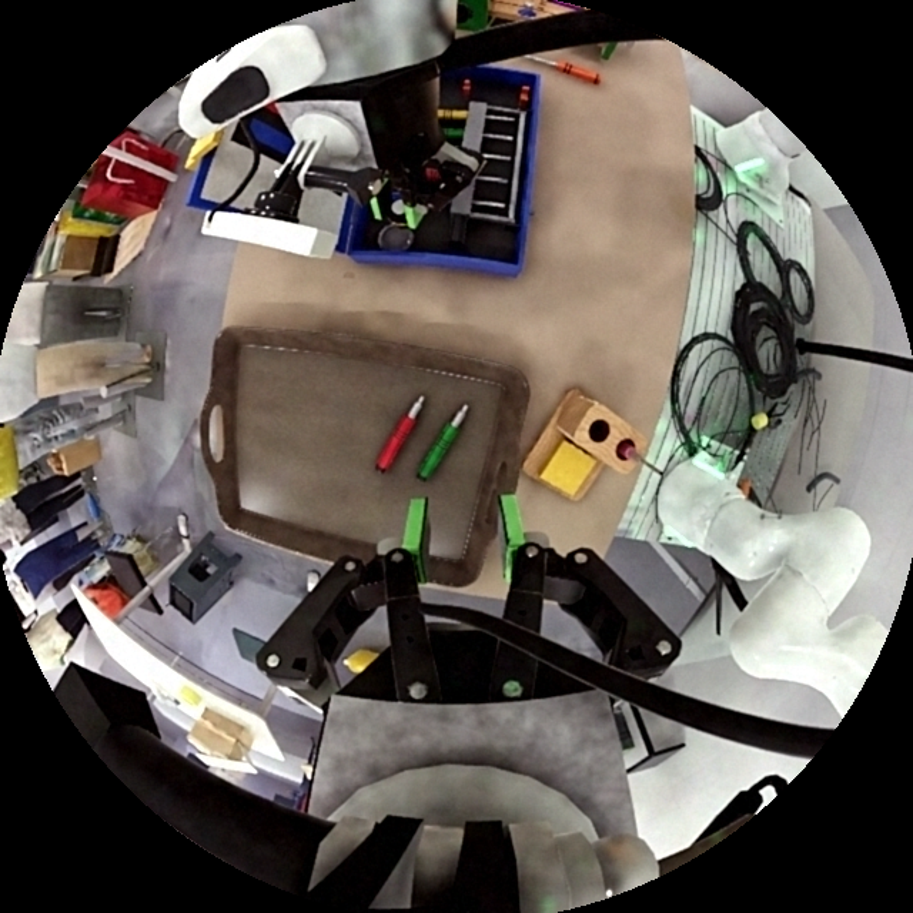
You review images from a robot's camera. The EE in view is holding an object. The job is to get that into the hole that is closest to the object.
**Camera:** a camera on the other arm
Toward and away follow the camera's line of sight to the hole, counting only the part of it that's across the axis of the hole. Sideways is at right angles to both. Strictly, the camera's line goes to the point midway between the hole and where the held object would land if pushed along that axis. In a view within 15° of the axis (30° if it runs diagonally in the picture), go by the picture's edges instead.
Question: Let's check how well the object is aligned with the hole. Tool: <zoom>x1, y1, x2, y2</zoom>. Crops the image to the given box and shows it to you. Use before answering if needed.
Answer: <zoom>360, 160, 510, 310</zoom>
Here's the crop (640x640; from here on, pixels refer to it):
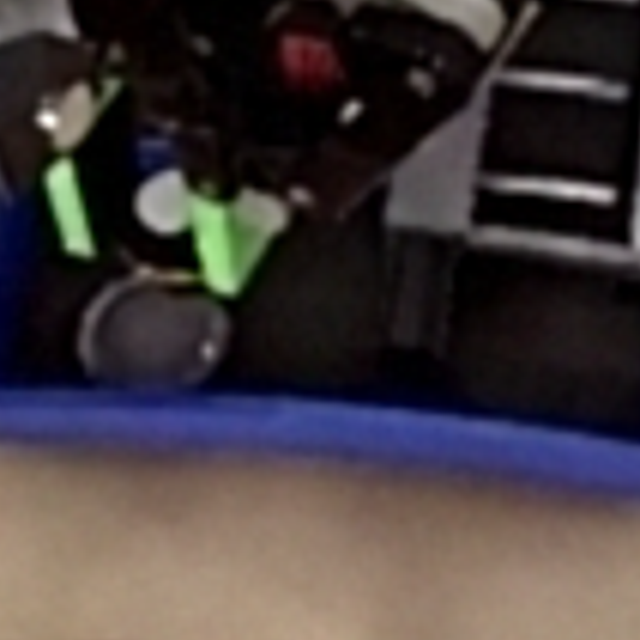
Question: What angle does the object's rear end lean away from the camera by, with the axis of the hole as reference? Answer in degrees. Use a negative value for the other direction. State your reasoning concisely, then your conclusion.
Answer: If it were straight, the object would be seen about 26° from end-on
It's seen about 27° from end-on
Its rear end leans 27 - 26 = 1° away from the camera, so its lower end points towards the camera
Answer: 1
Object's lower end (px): [193, 244]
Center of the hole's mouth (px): [152, 334]
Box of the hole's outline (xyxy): [92, 281, 213, 389]
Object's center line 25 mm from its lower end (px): [171, 199]
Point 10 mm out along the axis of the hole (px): [145, 321]
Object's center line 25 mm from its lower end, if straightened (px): [174, 200]
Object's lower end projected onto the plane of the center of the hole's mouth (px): [220, 308]
